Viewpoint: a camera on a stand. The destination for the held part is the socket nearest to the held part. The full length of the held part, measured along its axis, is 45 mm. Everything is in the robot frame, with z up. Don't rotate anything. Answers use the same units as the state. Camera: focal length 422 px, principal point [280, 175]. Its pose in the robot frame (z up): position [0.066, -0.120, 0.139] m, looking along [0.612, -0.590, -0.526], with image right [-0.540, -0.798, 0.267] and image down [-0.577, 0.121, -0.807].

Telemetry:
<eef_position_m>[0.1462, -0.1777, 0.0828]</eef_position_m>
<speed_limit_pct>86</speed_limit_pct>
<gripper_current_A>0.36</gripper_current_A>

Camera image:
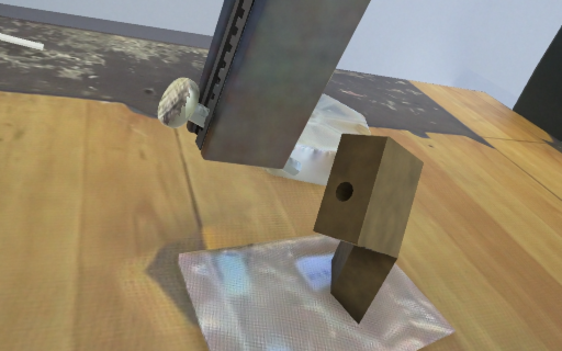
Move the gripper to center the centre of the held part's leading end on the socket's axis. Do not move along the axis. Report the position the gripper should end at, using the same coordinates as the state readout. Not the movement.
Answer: [0.1463, -0.1778, 0.0830]
